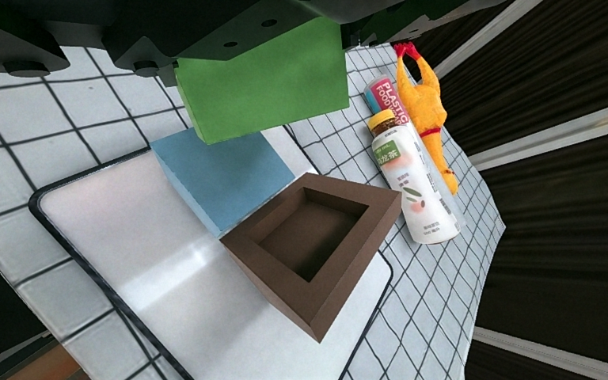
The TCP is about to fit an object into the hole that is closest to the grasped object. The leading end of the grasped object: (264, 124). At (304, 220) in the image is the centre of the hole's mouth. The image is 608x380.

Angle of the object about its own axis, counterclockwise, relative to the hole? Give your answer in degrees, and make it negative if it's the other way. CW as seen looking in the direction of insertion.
-15
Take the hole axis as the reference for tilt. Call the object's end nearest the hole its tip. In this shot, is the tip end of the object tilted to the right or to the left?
It's tilted to the left.
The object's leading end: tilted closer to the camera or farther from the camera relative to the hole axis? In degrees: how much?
closer, 7°
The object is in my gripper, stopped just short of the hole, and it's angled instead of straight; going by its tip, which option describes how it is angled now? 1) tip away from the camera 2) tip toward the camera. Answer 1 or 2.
2
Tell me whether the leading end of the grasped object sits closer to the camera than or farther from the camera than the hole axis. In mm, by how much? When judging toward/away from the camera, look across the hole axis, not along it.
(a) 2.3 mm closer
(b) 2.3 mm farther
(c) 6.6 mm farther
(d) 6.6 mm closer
b
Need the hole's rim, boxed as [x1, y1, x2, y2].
[243, 186, 369, 283]
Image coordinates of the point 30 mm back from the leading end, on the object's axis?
(247, 66)
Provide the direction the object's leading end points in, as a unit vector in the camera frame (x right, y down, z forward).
[0.20, 0.88, 0.43]
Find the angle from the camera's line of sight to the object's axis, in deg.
86°
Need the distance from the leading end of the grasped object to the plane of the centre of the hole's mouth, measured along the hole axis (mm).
79.5 mm
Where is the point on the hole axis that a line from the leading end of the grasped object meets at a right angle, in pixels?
(271, 123)
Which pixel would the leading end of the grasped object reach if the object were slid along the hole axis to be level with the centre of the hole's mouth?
(299, 220)
